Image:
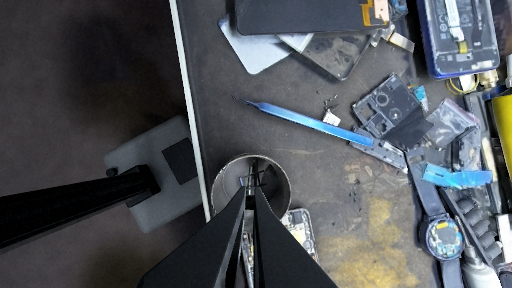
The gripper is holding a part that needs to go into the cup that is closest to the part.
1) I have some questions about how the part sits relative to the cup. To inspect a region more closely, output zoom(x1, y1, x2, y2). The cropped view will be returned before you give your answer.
zoom(140, 118, 310, 288)
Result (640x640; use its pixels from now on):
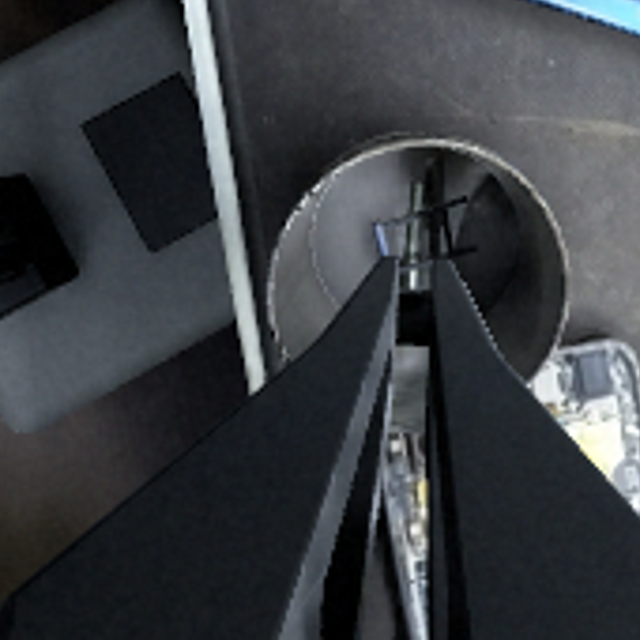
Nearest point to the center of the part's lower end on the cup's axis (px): (420, 294)
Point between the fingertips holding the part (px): (415, 284)
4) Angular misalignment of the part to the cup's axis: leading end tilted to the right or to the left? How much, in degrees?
Hard to tell from this view: somewhere between 11 degrees left and 23 degrees right. I'd look again from closer, or from another side.
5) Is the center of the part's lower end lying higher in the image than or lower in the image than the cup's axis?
Lower
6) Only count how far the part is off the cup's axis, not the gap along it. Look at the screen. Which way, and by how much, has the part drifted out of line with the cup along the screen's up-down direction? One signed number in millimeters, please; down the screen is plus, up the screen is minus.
+3 mm
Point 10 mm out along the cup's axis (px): (421, 300)
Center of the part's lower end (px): (414, 312)
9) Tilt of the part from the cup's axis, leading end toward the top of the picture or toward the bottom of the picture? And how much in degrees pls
Can't tell exactly from this view: probably between 24 degrees up and 10 degrees down. A closer look or another angle would help.
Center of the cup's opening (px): (420, 286)
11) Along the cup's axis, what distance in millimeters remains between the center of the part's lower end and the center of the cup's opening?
Hard to tell from nearly end-on: about 0 to 10 mm. A side view would help.
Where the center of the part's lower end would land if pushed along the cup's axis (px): (413, 304)
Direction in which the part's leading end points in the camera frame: [-0.05, 0.12, 0.99]
